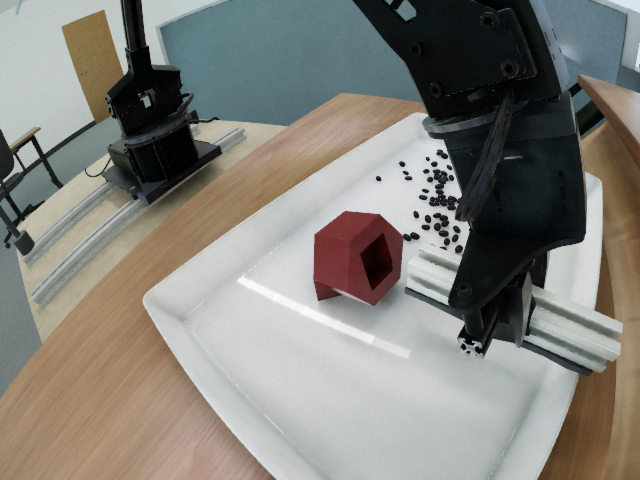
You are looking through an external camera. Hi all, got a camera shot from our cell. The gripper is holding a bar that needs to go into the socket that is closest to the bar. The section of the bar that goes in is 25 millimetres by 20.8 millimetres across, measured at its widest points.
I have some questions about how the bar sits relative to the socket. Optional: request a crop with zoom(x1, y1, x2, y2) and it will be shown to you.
zoom(360, 200, 480, 320)
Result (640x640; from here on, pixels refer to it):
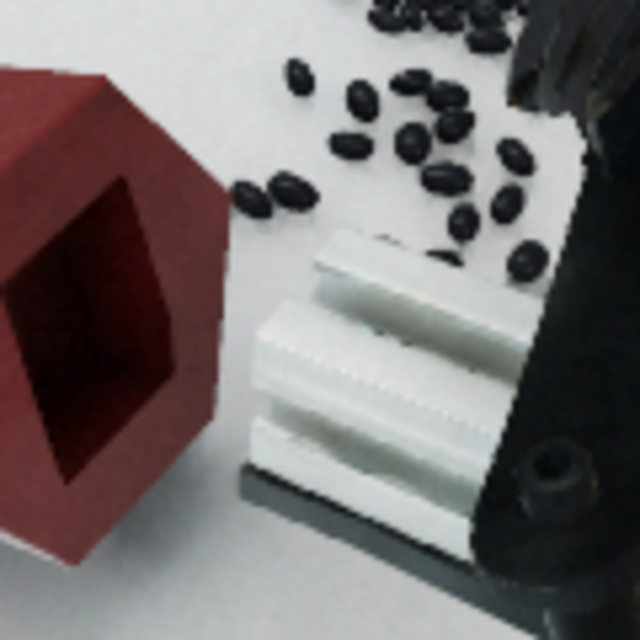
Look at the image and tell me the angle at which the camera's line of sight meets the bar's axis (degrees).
72 degrees
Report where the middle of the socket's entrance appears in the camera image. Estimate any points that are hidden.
(95,331)
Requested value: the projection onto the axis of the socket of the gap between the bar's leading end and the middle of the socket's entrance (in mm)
25 mm
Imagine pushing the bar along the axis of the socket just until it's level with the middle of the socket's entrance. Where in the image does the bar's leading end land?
(115,320)
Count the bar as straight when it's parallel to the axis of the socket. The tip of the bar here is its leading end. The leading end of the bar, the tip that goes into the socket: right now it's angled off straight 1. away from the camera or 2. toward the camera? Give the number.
2
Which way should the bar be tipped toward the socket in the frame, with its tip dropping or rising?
dropping
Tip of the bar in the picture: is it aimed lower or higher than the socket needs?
higher
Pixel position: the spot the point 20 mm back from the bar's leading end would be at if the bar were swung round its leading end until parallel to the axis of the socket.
(446,398)
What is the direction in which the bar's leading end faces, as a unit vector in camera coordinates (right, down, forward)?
[-0.74, -0.32, 0.59]
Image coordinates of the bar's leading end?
(286,361)
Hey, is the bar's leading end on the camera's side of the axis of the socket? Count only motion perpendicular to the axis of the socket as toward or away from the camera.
No
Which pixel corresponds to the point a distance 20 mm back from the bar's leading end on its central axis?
(453,431)
